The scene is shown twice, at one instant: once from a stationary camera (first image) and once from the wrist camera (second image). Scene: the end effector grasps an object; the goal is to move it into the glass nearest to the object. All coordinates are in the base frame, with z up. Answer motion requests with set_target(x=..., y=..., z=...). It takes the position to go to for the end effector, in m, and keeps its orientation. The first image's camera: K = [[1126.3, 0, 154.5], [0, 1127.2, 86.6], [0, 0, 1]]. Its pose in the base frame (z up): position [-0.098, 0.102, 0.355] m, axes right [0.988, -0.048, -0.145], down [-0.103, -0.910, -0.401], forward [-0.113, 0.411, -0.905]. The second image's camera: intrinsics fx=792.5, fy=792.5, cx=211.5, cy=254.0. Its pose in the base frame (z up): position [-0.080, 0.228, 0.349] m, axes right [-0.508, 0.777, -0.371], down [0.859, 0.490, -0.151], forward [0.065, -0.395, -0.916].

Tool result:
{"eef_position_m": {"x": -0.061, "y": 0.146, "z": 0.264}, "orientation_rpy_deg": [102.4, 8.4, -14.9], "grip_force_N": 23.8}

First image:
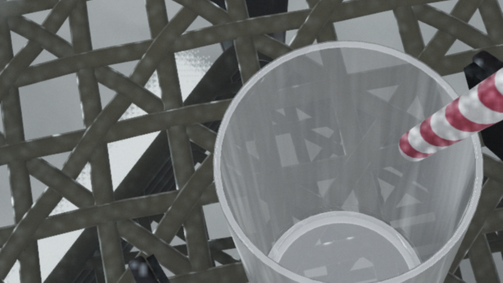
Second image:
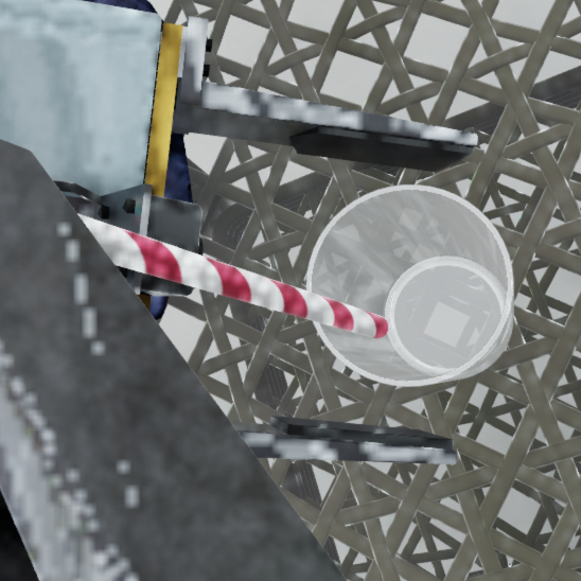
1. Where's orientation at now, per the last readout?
[102.4, 8.4, -14.9]

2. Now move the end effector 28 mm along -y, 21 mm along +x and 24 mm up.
set_target(x=-0.040, y=0.118, z=0.288)
